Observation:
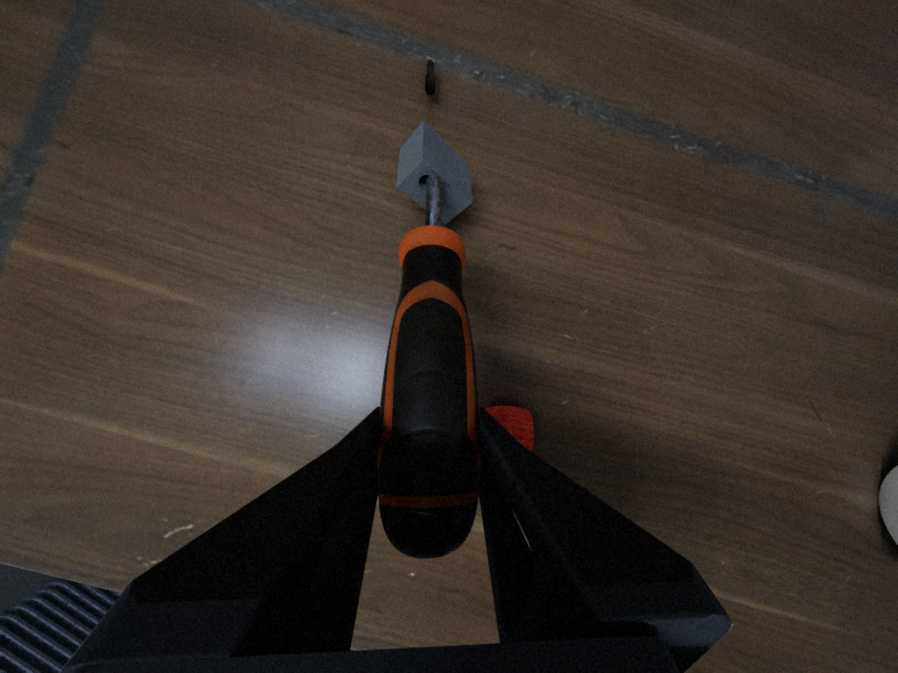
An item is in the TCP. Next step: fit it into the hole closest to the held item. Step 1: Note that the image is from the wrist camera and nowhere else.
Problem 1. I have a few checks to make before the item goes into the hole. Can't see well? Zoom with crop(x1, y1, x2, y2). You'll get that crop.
crop(380, 120, 480, 220)
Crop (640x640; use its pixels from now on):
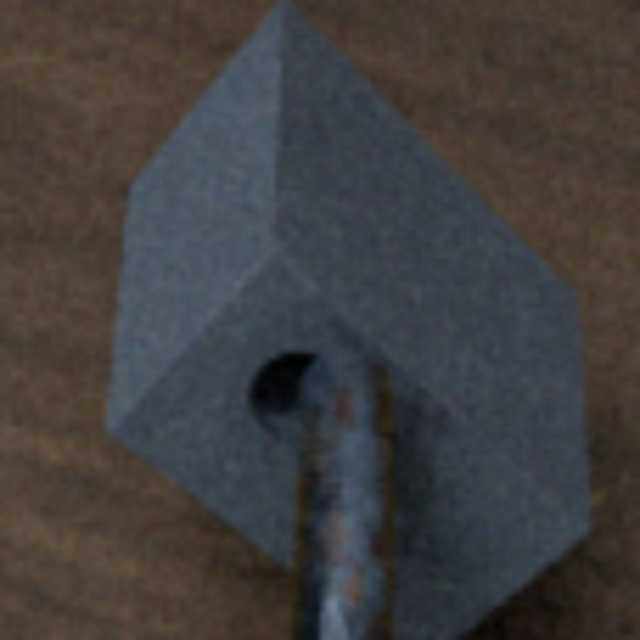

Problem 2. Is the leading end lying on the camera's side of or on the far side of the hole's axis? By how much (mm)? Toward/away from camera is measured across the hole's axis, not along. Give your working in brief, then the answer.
Leading end at (347, 392), hole at (302, 402)
Gap along the axis ≈ 4.2 mm
Pushed straight in, it lands at (347, 360)
Its miss has a component of 45.3 px towards the camera
Scale that way ≈ 10.2 px/mm
Offset = 45.3 / 10.2 = 4.4 mm
=> Camera's side, 4.4 mm

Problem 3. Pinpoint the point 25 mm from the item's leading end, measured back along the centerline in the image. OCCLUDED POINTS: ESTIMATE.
(343, 598)

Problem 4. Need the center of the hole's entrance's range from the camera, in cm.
18.7 cm

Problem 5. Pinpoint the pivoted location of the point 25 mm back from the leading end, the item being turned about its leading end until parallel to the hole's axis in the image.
(342, 599)

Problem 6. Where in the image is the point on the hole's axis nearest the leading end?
(301, 434)

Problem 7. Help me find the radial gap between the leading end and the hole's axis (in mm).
5.9 mm
